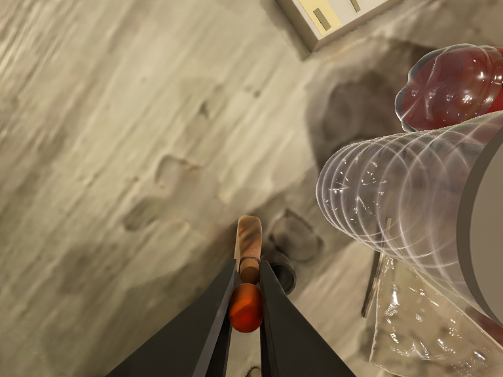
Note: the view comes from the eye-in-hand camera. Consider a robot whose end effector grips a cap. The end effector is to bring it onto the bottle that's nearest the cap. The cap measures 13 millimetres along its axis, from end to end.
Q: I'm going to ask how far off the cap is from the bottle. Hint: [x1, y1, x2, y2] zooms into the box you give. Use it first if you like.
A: [180, 240, 290, 350]
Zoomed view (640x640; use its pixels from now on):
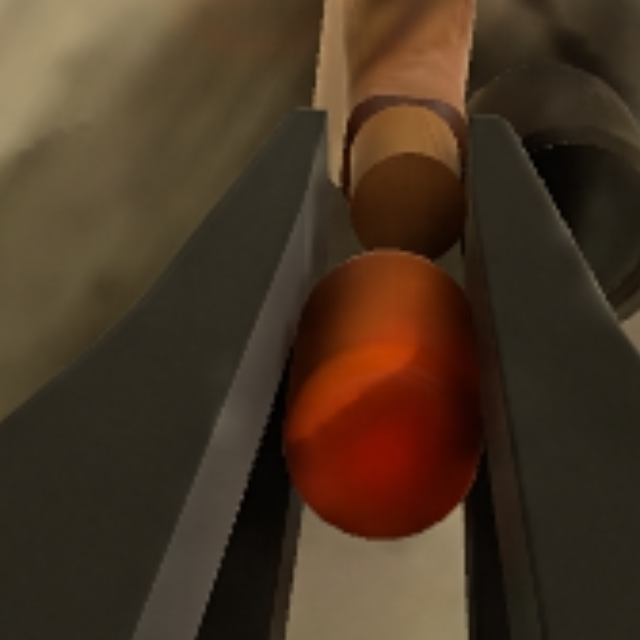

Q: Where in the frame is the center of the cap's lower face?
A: (387, 332)

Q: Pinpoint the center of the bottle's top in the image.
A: (409, 209)

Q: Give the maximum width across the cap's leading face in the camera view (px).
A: 182 px

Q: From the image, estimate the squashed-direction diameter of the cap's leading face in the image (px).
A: 178 px

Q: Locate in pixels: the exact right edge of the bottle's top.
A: (468, 204)

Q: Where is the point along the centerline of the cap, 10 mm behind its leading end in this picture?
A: (383, 418)

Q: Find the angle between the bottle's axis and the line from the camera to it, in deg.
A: 26.8°

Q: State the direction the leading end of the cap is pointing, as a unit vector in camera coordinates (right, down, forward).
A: [0.00, -0.02, 1.00]

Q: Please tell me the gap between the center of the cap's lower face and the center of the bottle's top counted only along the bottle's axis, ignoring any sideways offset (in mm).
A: 11.5 mm

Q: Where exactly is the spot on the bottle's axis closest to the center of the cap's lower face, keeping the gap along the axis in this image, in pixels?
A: (416, 290)

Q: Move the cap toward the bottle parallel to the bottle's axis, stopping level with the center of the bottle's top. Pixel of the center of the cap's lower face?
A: (384, 247)

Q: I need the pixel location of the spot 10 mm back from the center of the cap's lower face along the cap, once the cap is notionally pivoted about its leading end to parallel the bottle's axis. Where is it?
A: (391, 427)

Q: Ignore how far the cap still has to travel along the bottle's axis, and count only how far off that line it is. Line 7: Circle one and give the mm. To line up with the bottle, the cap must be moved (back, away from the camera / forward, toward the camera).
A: Forward, toward the camera, 2.9 mm

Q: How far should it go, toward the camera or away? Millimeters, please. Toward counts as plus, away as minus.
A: +2.9 mm

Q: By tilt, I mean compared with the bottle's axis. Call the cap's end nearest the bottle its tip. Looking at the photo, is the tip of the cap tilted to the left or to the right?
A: To the right.

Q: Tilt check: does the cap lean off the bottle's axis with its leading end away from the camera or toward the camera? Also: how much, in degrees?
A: away, 3.5°

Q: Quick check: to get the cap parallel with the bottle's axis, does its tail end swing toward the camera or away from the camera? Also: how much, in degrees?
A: away, 3.5°

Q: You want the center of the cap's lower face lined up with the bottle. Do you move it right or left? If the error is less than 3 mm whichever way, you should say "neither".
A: neither
